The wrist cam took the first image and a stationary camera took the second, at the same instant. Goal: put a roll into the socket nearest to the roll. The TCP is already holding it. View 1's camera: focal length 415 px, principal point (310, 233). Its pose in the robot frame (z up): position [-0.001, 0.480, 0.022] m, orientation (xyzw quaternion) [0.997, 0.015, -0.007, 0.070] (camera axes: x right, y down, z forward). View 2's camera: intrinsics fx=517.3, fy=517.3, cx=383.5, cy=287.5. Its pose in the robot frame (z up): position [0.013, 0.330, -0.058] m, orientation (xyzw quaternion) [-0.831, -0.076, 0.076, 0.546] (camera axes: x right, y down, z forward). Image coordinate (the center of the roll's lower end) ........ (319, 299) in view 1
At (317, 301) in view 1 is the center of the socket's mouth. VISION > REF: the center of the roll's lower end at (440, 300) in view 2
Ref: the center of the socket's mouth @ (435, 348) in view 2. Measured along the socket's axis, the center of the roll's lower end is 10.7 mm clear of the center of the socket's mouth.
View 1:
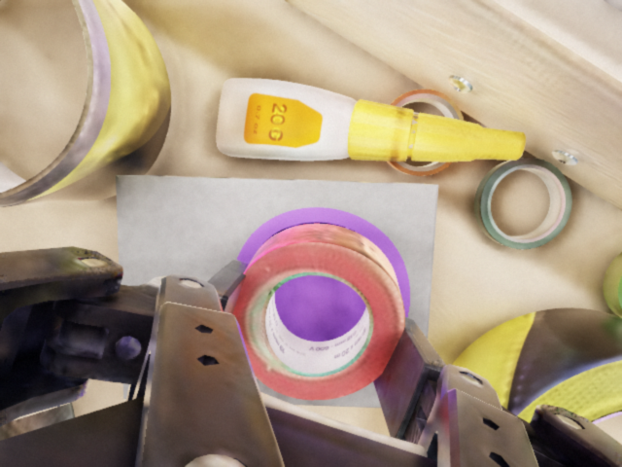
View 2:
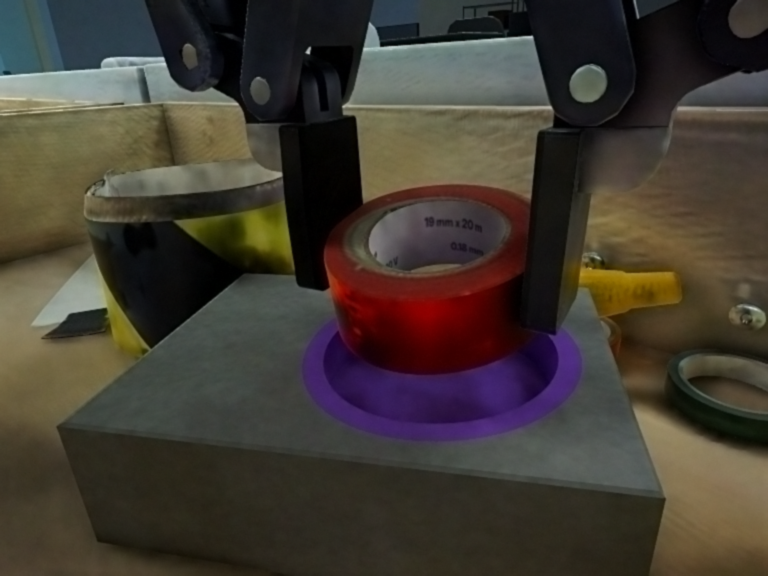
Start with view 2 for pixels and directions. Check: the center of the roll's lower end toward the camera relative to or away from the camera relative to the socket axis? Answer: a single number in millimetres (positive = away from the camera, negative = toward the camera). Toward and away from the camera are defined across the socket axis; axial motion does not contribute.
4.1

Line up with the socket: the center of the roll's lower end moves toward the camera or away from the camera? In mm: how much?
toward, 4.1 mm

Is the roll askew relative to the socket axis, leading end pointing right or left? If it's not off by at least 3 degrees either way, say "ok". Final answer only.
right

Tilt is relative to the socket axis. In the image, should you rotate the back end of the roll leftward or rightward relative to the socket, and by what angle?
Rightward, 5°

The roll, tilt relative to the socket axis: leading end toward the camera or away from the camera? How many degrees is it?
away, 11 degrees

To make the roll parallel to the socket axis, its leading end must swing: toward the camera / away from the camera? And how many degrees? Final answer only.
toward, 11 degrees
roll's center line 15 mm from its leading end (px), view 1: (315, 323)
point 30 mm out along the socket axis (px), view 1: (317, 334)
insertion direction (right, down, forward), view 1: [0.02, -0.14, 0.99]
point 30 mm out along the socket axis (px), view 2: (435, 225)
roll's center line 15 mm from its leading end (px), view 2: (434, 244)
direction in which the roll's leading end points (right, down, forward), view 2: [0.14, 0.83, 0.54]
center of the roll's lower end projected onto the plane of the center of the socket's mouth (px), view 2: (440, 340)
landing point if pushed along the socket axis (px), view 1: (318, 290)

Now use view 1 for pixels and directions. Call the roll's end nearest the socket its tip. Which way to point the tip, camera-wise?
Away from the camera.

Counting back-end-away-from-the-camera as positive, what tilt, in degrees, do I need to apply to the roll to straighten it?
-11 degrees
